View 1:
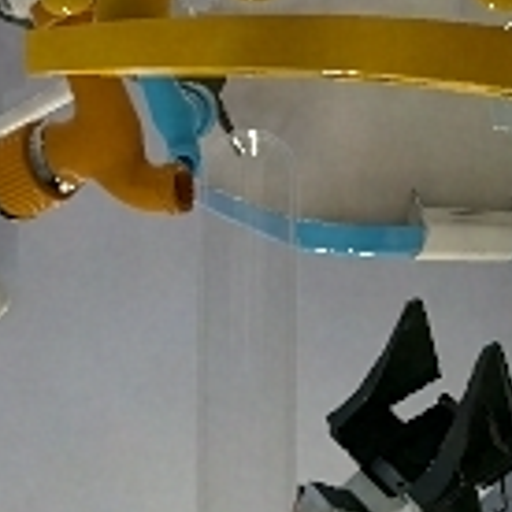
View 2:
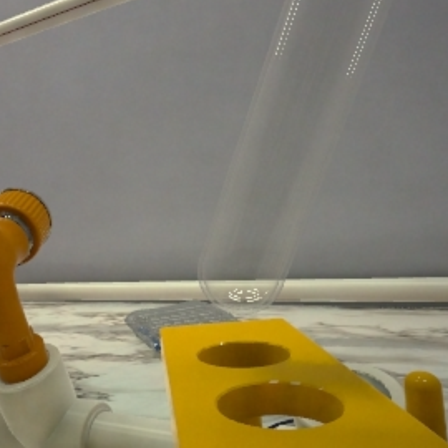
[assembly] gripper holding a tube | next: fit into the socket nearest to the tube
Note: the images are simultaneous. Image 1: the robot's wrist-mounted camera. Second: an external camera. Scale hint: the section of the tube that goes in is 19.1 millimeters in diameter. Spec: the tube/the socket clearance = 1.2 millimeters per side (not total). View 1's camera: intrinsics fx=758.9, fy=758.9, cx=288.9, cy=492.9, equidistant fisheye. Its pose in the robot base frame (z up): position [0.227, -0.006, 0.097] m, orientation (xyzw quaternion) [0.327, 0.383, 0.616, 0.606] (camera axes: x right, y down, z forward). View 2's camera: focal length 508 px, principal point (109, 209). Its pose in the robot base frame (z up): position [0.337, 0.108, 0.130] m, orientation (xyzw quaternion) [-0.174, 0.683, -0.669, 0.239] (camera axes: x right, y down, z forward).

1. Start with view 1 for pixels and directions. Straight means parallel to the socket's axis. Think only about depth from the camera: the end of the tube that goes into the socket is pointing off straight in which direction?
Away from the camera
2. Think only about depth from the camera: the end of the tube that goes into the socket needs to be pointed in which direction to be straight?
Toward the camera
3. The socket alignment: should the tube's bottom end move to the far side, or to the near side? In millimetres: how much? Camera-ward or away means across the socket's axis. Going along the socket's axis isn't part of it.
Near side, 0.4 mm
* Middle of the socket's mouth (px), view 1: (220, 71)
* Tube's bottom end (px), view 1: (249, 132)
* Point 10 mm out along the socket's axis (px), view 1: (218, 120)
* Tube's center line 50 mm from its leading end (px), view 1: (246, 378)
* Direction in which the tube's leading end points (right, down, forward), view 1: [0.00, -1.00, -0.07]
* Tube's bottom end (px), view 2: (226, 309)
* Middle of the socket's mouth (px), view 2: (242, 353)
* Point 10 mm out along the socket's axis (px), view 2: (239, 312)
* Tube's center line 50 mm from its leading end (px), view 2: (301, 99)
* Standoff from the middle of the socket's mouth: 12.3 mm
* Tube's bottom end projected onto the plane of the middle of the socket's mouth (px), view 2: (231, 360)
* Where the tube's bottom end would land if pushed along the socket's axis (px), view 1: (252, 73)
